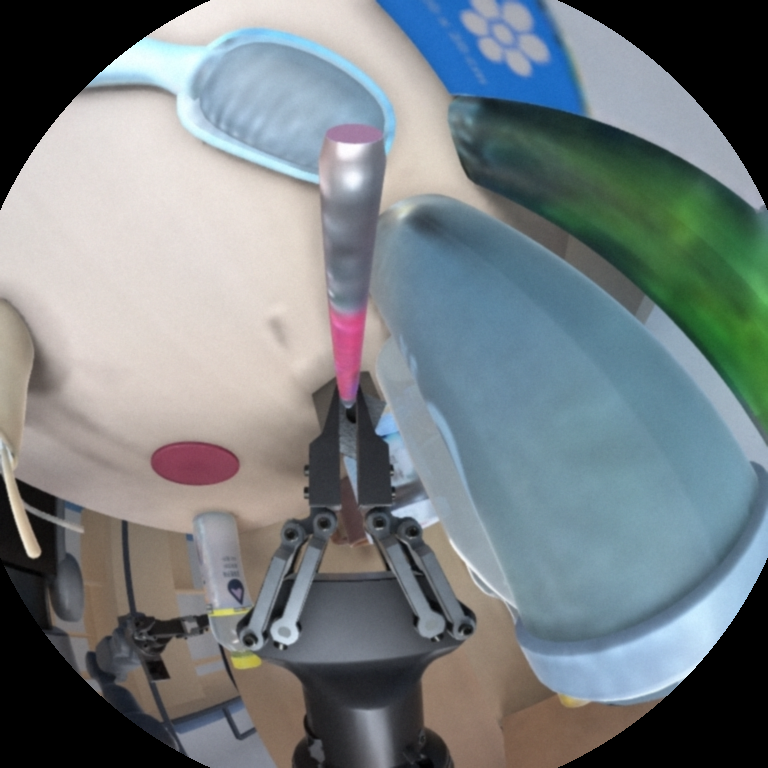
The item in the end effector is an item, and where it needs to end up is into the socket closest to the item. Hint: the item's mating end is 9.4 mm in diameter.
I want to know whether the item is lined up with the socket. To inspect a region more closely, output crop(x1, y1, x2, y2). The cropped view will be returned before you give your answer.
crop(310, 360, 410, 460)
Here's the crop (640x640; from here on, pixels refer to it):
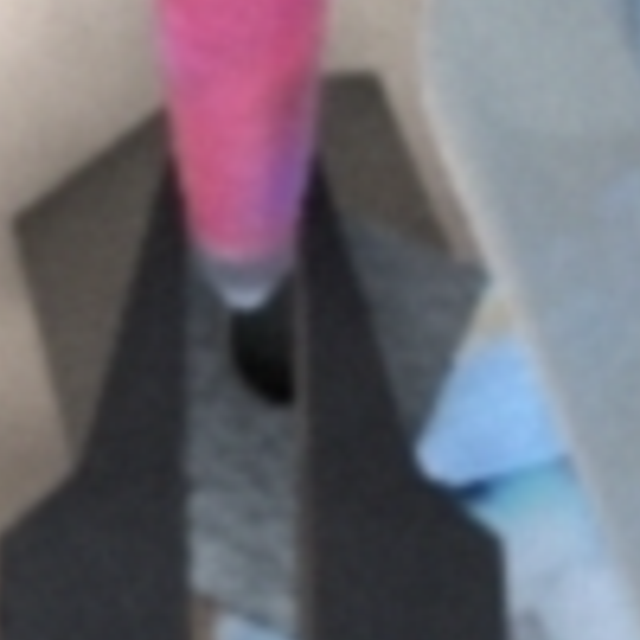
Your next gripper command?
Tilt the item's tail end 9° toward the bottom of the picture, pivoting on its leading end. Move the item 4.9 mm to the right and 3.9 mm toward the bottom of the picture. Then push it straight in.
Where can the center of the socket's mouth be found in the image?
(297, 328)
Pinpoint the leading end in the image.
(245, 285)
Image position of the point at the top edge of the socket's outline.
(297, 252)
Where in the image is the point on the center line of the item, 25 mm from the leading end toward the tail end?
(244, 214)
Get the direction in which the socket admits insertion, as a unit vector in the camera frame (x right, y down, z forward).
[-0.10, 0.14, 0.99]
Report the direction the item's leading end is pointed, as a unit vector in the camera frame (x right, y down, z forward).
[-0.11, 0.30, 0.95]
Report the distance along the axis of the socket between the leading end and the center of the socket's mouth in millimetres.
Can't tell exactly when looking along the axis: roughly 0 to 5 mm. A look from the side would help.
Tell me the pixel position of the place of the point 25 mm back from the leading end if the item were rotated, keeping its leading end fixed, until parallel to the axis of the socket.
(238, 264)
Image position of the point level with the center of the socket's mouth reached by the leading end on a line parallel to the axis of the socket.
(245, 287)
